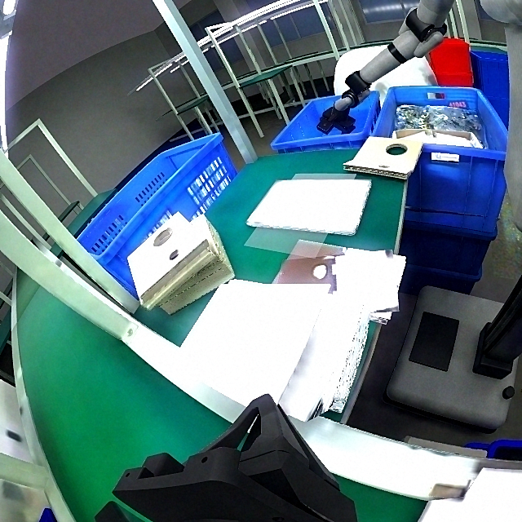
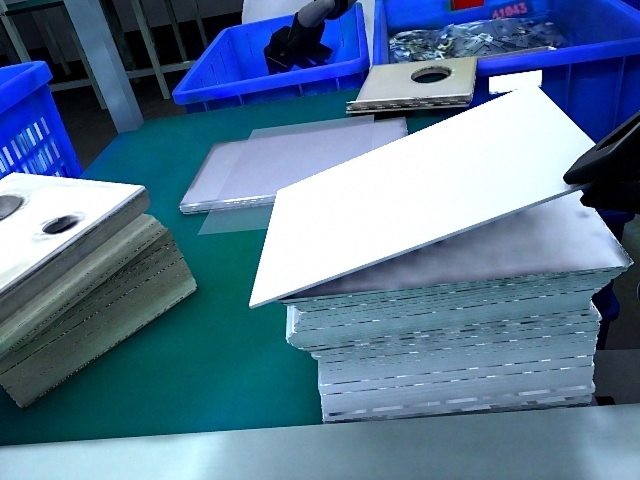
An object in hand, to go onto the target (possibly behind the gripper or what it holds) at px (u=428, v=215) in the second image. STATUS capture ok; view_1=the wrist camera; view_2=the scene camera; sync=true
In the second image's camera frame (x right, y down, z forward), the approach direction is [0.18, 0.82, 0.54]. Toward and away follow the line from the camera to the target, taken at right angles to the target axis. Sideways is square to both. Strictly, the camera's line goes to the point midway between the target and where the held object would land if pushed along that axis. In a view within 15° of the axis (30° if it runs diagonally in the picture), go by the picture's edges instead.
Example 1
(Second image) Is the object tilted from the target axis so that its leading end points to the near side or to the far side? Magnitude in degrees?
1.2° to the near side
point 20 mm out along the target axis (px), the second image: (425, 181)
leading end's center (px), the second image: (407, 186)
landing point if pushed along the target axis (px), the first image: (249, 342)
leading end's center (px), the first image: (238, 333)
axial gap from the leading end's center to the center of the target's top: 0.024 m
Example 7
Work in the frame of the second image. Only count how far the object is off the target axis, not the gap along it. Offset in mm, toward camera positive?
10 mm
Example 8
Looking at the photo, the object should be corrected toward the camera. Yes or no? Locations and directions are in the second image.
No
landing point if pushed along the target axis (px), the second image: (411, 227)
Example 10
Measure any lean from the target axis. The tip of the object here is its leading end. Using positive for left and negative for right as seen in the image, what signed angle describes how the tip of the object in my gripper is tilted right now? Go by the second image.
-15.8°
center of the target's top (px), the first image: (260, 337)
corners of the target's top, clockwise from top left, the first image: (231, 278), (356, 305), (307, 423), (182, 358)
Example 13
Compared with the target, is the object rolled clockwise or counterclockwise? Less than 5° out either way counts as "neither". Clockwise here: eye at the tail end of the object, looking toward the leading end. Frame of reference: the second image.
neither
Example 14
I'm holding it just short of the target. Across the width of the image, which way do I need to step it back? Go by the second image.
To the right.
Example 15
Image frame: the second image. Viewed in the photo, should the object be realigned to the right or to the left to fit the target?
Right
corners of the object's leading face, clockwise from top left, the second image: (278, 193), (534, 85), (623, 174), (250, 310)
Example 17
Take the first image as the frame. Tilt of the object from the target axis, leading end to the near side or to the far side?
near side
